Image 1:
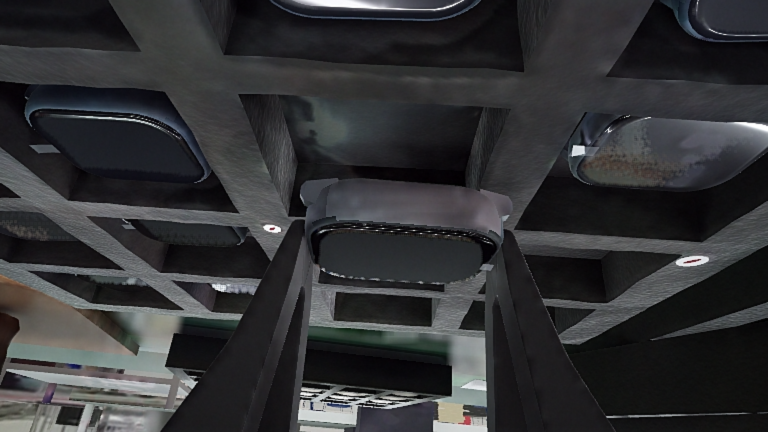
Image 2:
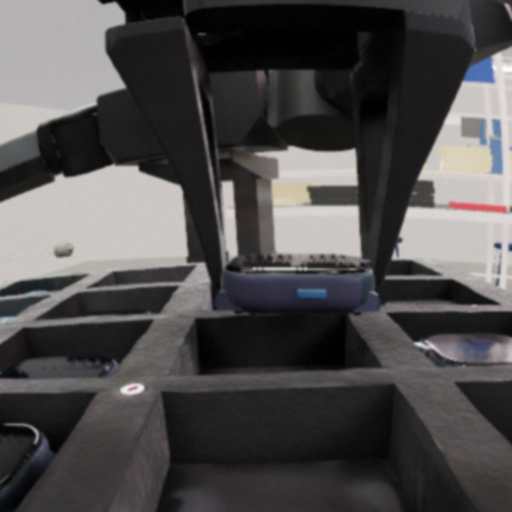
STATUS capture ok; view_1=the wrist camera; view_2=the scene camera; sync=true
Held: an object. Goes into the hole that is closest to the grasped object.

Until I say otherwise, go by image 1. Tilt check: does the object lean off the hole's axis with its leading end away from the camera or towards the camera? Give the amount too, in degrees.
0°

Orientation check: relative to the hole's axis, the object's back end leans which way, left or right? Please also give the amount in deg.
Right, 1°

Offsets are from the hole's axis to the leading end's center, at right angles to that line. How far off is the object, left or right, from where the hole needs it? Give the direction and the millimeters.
7.9 mm right

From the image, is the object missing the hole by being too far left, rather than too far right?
No
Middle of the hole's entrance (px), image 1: (374, 173)
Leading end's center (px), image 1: (402, 208)
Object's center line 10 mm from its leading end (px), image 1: (400, 244)
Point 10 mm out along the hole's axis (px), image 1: (371, 206)
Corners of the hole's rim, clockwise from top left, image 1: (235, 90), (512, 107), (465, 227), (286, 215)
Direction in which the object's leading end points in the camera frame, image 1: [0.05, -0.90, 0.44]
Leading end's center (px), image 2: (297, 305)
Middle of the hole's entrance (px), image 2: (273, 339)
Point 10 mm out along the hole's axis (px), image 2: (272, 308)
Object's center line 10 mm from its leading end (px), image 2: (297, 273)
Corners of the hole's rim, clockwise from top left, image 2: (194, 317), (346, 313), (385, 371), (165, 376)
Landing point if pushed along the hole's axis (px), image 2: (297, 337)
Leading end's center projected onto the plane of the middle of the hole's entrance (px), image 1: (404, 173)

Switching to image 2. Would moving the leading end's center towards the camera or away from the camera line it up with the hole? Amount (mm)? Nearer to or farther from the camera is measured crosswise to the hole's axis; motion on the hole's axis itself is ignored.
Towards, 1.5 mm

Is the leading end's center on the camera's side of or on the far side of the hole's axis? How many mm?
Far side, 1.5 mm
